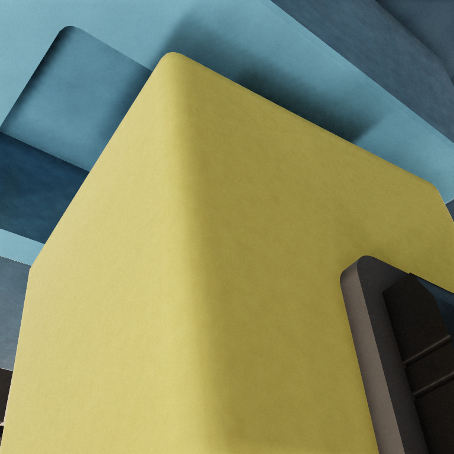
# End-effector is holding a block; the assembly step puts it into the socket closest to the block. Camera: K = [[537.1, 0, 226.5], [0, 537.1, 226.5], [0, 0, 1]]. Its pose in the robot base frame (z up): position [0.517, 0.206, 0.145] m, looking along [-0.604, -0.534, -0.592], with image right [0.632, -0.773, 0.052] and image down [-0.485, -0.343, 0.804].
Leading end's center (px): (225, 226)
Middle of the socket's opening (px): (129, 190)
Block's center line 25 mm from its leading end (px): (237, 317)
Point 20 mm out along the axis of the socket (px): (124, 253)
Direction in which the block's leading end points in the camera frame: [-0.10, -0.76, 0.64]
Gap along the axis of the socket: 18.4 mm
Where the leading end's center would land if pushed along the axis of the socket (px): (221, 168)
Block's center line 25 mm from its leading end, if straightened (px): (231, 321)

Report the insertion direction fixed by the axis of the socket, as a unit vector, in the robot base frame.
[0.00, 0.00, -1.00]

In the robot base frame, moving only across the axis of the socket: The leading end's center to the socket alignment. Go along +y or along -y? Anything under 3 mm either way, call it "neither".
+y

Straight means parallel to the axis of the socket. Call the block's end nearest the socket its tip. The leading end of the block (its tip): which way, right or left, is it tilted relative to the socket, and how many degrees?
Left, 2.7°

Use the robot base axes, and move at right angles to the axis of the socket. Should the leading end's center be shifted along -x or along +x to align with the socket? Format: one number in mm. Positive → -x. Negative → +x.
+21.2

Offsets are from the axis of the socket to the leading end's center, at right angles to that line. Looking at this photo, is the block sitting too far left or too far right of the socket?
It's sitting too far right.

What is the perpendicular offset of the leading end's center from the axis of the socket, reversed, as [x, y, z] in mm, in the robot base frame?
[-21.2, 14.6, 0.0]

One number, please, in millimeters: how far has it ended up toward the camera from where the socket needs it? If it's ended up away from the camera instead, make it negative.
+9.2 mm

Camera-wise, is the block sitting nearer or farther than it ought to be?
nearer

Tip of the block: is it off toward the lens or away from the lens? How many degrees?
Away from the lens, 4.0°

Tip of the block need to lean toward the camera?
Yes

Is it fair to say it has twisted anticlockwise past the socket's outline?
Yes

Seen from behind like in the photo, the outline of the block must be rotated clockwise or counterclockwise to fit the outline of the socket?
clockwise
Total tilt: 4.8 degrees
